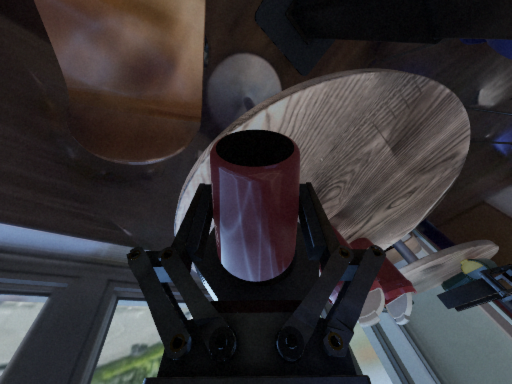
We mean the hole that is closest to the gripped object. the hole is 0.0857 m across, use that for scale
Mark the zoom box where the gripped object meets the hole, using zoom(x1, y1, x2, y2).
zoom(110, 94, 400, 384)
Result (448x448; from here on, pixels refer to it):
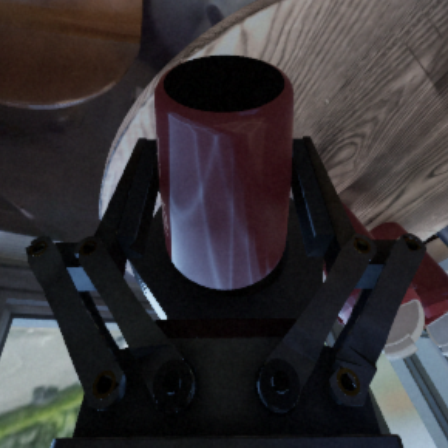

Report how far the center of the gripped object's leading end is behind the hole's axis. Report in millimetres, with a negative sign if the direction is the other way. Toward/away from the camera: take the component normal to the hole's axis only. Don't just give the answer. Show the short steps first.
Leading end at (225, 228), hole at (233, 239)
Gap along the axis ≈ 26.8 mm
Pushed straight in, it lands at (224, 248)
Its miss has a component of 9.9 px toward the viewer
Scale that way ≈ 1.17 px/mm
Offset = 9.9 / 1.17 = 8.5 mm
Answer: -8.5

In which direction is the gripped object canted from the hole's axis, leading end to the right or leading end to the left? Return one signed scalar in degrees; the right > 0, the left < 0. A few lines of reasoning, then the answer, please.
Leading end at (225, 228)
50 mm back along its center line: (224, 179)
If it were straight, that would be at (229, 178)
The difference has a component of 4.9 px to the left
At about 1.72 px/mm, that's 4.9 / 1.72 = 2.8 mm
Its rear end leans asin(2.8 / 50) = 3° that way, so its leading end points to the right
Answer: 3
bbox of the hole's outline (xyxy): [178, 197, 288, 296]
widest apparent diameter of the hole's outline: 111 px
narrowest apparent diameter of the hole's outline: 99 px
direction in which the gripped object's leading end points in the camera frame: [0.01, 0.75, 0.66]
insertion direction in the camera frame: [-0.05, 0.75, 0.65]
